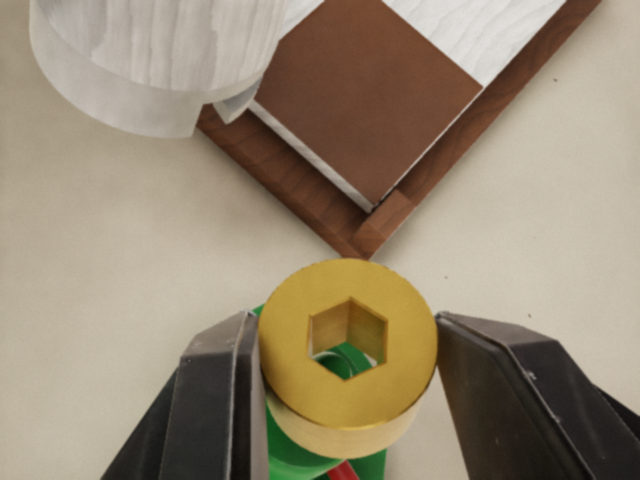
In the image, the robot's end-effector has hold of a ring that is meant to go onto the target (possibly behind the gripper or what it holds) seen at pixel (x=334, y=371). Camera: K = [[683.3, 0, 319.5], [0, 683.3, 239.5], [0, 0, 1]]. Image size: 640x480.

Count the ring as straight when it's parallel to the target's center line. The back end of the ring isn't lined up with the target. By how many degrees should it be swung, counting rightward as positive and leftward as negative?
+18°
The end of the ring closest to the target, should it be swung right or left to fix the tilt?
It should be swung left.
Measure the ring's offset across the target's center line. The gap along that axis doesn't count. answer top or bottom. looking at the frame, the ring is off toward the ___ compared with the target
bottom
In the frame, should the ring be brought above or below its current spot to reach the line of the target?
Above
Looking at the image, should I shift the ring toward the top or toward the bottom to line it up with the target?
Shift it toward the top of the image.
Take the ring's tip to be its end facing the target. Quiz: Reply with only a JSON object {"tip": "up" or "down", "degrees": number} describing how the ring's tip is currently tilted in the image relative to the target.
{"tip": "down", "degrees": 2}
